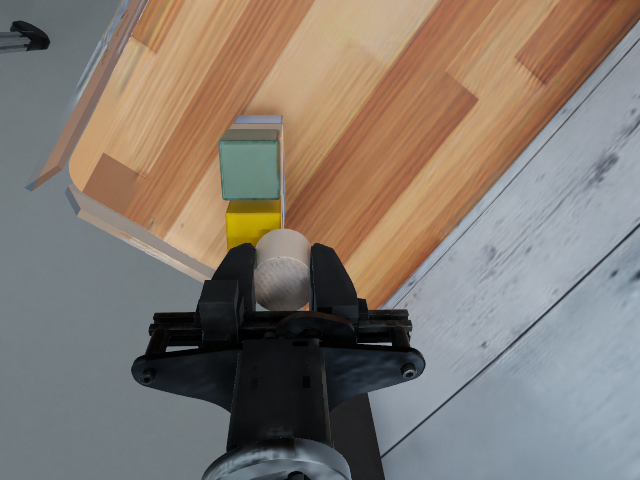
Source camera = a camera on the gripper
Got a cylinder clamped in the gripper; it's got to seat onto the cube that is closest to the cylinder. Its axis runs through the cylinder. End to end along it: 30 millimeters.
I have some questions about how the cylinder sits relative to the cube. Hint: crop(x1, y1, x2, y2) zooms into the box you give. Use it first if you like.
crop(170, 160, 340, 330)
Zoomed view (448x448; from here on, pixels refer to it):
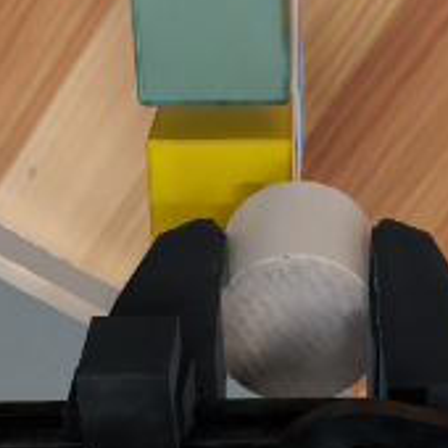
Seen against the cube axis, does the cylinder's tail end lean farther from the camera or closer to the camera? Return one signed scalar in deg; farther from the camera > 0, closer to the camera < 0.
0.0
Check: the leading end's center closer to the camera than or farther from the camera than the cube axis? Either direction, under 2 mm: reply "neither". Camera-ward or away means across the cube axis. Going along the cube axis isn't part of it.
neither
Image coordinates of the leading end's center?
[300, 249]
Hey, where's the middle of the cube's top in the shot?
[220, 207]
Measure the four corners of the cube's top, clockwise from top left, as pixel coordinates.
[143, 139], [292, 141], [293, 271], [151, 270]
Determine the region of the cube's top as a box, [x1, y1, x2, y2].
[143, 139, 293, 271]
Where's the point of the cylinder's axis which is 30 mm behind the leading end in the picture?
[297, 332]
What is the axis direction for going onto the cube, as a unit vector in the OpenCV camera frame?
[-0.05, -0.42, 0.90]
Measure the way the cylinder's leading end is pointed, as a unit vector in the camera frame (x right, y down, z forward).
[-0.06, -0.43, 0.90]
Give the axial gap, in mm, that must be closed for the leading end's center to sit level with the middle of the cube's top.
13.0 mm
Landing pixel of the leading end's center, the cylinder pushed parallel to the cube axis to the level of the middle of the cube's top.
[301, 219]
